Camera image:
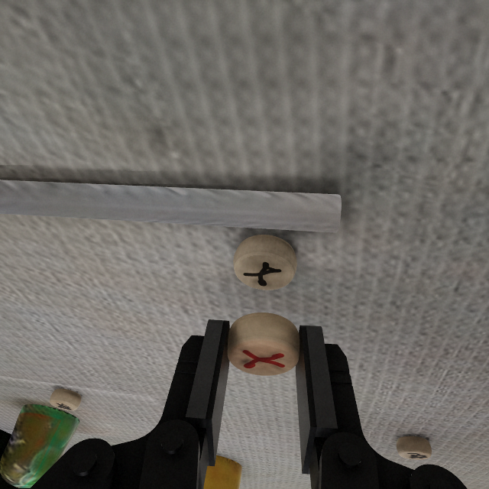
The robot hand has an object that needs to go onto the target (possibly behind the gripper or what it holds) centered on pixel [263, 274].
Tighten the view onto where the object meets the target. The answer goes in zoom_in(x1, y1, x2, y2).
zoom_in(210, 220, 380, 390)
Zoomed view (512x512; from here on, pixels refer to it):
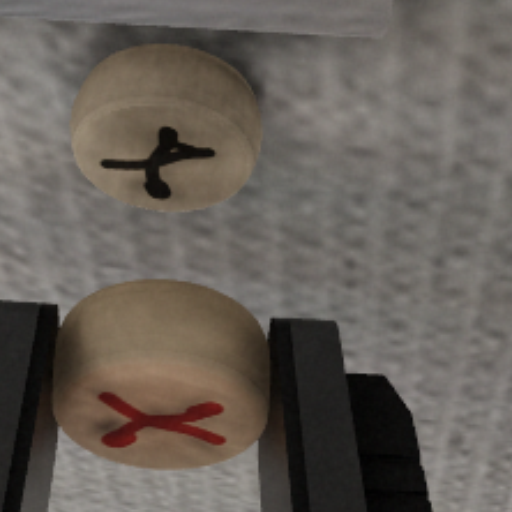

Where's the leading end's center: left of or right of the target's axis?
right

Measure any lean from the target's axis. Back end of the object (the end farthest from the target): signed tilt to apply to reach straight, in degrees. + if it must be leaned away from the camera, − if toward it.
5°

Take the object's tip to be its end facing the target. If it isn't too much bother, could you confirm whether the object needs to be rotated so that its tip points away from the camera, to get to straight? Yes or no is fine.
No

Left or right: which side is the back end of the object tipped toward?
Right

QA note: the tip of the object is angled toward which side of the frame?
Left
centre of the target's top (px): [160, 163]
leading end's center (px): [162, 334]
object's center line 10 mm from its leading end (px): [159, 412]
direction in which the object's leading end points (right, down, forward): [0.07, -0.69, 0.72]
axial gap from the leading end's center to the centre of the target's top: 24.3 mm
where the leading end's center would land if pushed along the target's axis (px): [182, 166]
